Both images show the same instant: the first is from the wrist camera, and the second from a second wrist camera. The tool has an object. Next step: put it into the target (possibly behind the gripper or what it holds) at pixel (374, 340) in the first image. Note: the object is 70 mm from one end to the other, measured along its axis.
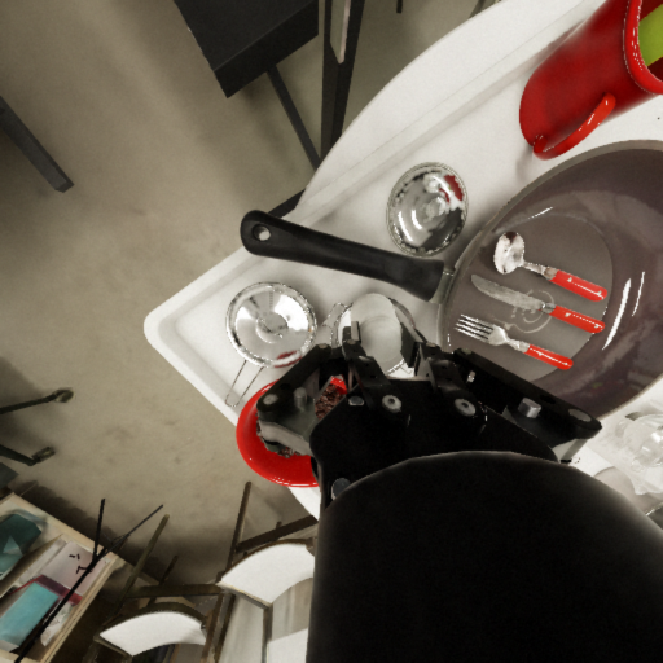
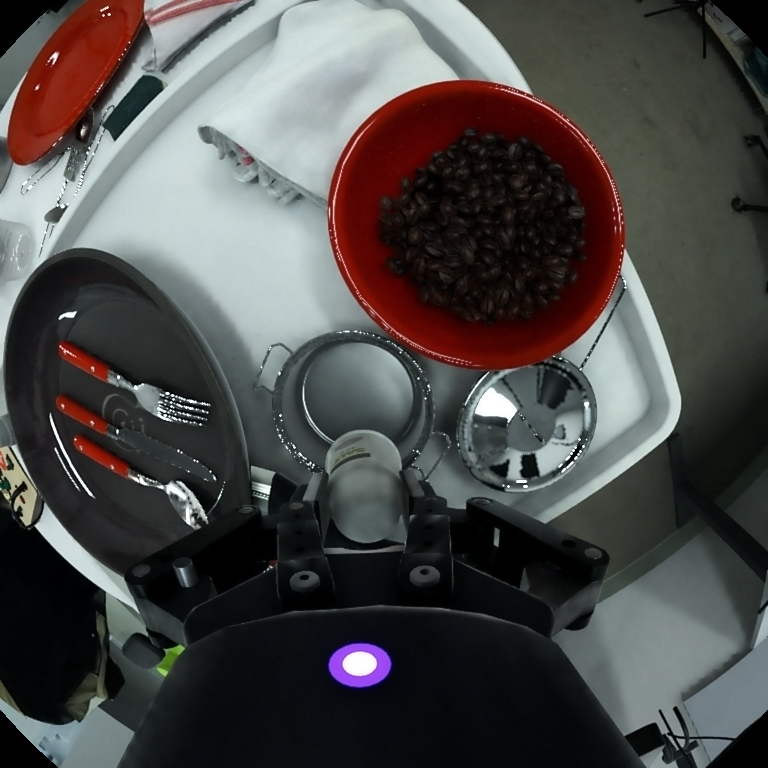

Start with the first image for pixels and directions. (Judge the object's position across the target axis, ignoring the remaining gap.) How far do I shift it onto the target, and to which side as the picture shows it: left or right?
6.7 mm to the right
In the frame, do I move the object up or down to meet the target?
down
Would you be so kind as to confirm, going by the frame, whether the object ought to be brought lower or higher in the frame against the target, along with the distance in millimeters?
Lower, 31.1 mm
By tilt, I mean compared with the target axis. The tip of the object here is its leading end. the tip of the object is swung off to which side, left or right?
right
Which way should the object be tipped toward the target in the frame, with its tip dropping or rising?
dropping
